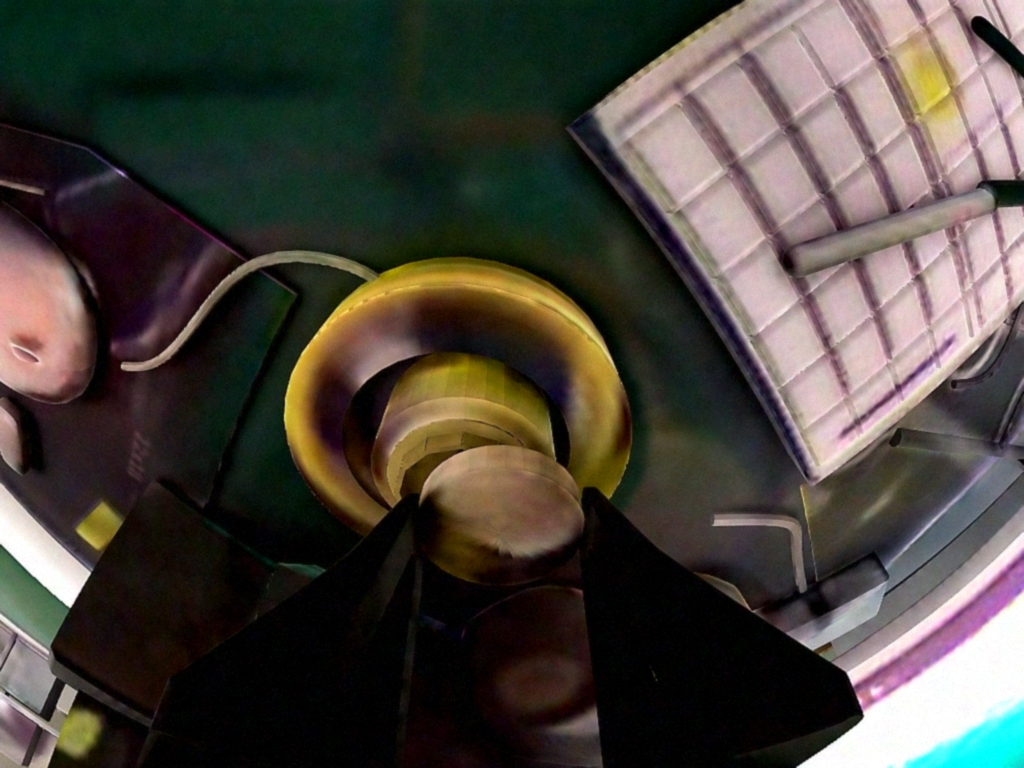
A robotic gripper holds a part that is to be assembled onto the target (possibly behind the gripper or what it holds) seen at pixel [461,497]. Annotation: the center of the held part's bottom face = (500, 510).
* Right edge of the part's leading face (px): (579, 512)
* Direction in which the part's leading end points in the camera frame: [-0.02, -0.47, 0.88]
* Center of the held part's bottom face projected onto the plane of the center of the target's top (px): (500, 498)
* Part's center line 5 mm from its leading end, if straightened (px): (500, 524)
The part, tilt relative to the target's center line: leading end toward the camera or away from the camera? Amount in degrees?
Away, 3 degrees
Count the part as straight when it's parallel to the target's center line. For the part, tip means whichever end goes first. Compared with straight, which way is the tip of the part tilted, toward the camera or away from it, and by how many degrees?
Away from the camera, 3°
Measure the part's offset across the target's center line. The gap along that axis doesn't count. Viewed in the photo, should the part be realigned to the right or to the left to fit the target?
Left
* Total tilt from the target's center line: 3 degrees
